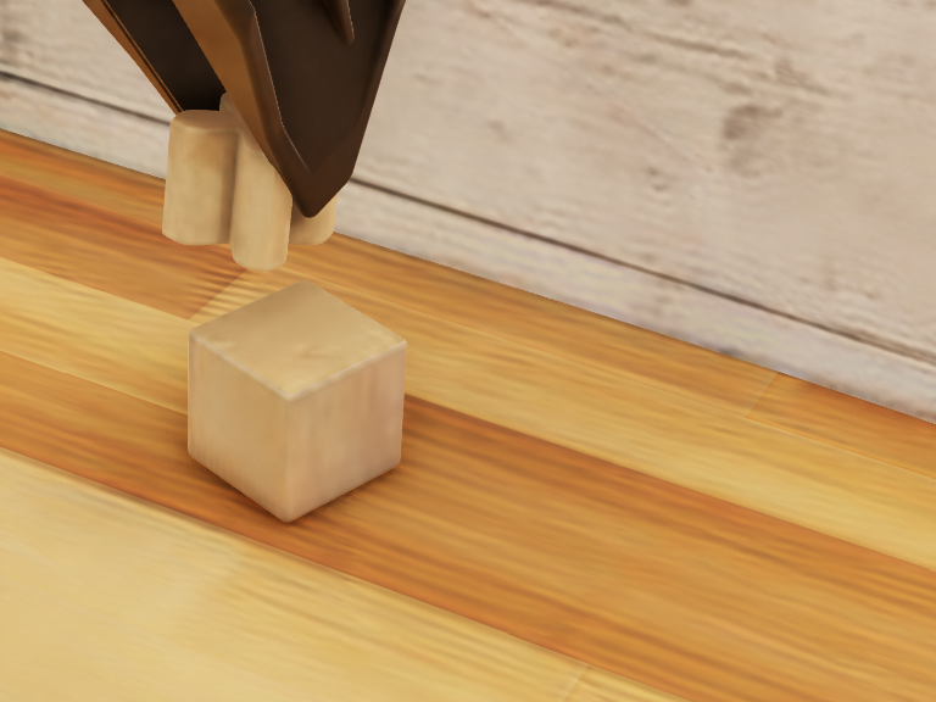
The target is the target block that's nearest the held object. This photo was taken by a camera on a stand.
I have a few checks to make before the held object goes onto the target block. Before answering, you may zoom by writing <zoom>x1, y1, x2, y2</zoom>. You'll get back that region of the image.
<zoom>0, 120, 550, 670</zoom>
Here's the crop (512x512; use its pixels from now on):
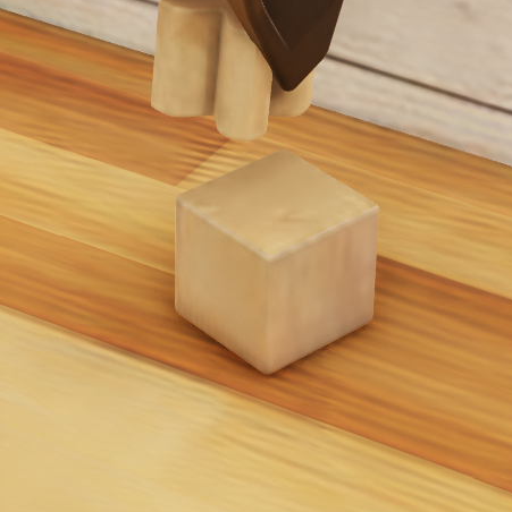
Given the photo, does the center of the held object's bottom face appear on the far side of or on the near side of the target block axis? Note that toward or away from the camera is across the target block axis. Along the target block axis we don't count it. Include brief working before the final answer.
Bottom at (230,108), target block at (277,198)
Gap along the axis ≈ 11.8 mm
Pushed straight on, it lands at (230,156)
Its miss has a component of 40.4 px to the far side
Scale that way ≈ 2.58 px/mm
Offset = 40.4 / 2.58 = 15.7 mm
Final answer: Far side
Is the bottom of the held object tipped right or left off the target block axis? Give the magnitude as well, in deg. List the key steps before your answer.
Bottom at (230,108)
10 mm back along its center line: (235,64)
If it were straight, that would be at (231,66)
The difference has a component of 3.3 px right
At about 4.91 px/mm, that's 3.3 / 4.91 = 0.7 mm
Its upper end leans asin(0.7 / 10) = 4° that way, so its bottom points left
Final answer: 4° left
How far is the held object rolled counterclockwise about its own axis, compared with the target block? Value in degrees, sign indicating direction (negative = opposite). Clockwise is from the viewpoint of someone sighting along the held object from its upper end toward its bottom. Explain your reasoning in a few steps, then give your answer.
Across its bottom, its midline runs from (179,89) to (283,127)
Matched to the target block, that would run from (190,85) to (272,132)
So it's rolled about 16° counterclockwise
Final answer: +16
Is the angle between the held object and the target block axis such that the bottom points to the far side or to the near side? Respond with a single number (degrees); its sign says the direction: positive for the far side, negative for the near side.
-5
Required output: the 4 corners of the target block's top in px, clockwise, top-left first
(172,193), (284,144), (382,203), (270,257)
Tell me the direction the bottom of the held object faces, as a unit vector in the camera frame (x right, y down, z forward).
[-0.13, 0.88, 0.46]
